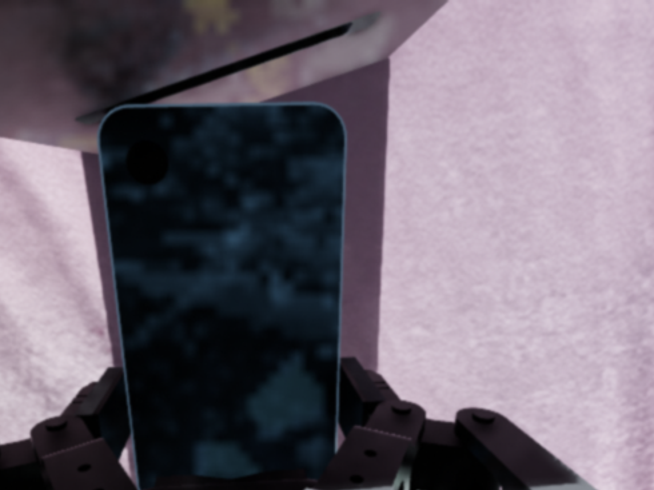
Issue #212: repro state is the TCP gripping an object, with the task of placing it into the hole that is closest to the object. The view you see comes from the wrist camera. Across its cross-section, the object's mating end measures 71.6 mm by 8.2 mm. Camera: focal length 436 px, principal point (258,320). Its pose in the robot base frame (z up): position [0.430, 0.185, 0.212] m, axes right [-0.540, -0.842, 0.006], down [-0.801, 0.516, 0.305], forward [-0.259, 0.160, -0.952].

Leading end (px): (221,104)
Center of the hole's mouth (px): (224,71)
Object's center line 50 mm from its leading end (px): (229,276)
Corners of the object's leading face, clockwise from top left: (109,103), (330,99), (325,105), (116,109)
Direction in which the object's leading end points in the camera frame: [-0.03, -0.96, -0.28]
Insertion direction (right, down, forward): [-0.30, -0.91, -0.29]
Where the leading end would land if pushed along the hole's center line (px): (212,74)
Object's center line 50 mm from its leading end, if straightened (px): (271,269)
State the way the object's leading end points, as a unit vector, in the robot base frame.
[0.86, -0.52, -0.03]
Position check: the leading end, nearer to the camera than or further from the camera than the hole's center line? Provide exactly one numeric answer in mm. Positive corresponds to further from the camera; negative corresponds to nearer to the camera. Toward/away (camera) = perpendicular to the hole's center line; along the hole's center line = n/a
-2.0
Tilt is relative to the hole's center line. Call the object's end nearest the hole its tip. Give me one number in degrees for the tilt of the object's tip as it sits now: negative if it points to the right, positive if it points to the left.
-16°
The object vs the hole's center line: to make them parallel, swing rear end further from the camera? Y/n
Yes
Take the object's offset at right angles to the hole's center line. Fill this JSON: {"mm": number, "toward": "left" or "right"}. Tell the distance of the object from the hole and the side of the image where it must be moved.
{"mm": 3.4, "toward": "right"}
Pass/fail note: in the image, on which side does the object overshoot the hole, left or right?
Left
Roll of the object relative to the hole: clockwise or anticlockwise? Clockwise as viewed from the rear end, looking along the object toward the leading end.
Clockwise
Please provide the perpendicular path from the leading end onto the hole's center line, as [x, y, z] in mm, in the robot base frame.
[-0.9, -3.3, -2.0]
